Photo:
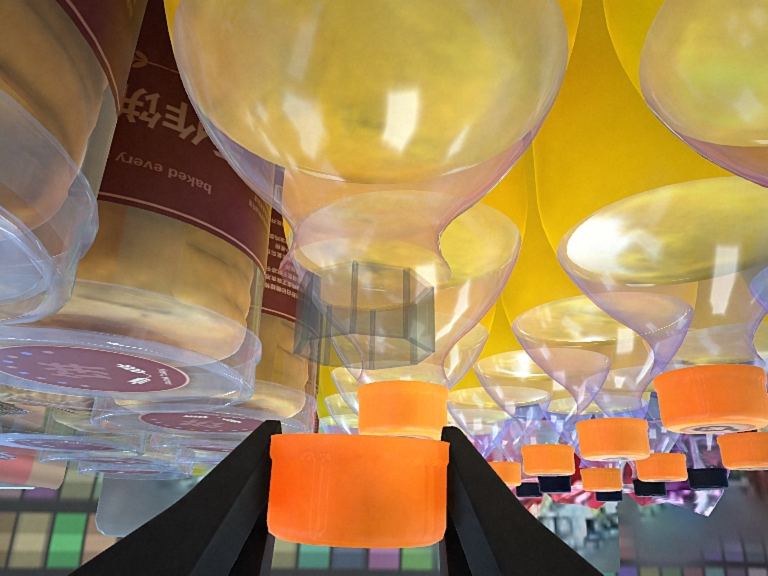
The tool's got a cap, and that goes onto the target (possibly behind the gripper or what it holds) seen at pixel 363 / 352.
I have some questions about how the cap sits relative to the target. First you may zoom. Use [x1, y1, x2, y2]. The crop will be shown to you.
[210, 286, 500, 576]
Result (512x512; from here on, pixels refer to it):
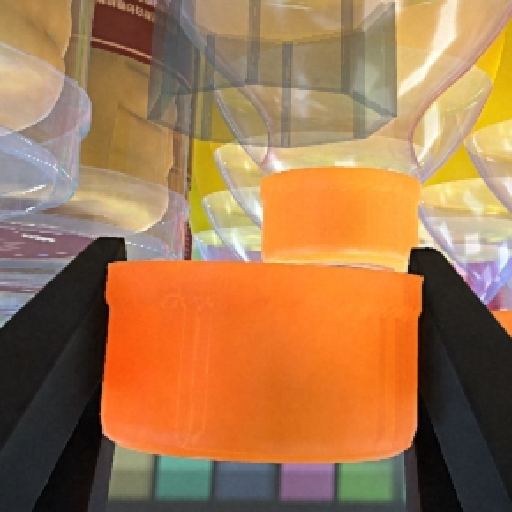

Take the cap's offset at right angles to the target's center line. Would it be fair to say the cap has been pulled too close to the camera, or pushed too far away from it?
pushed

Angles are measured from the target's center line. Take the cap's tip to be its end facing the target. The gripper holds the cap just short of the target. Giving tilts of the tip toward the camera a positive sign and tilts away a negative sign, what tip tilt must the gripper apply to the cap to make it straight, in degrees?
-4°

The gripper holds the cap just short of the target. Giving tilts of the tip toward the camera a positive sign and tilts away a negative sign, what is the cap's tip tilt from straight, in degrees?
+4°
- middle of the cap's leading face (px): (266, 272)
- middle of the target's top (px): (270, 117)
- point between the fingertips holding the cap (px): (267, 285)
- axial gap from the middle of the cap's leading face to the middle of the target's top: 15.5 mm
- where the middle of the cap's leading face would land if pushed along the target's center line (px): (270, 123)
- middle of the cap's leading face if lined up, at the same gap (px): (265, 270)
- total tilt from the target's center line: 4°
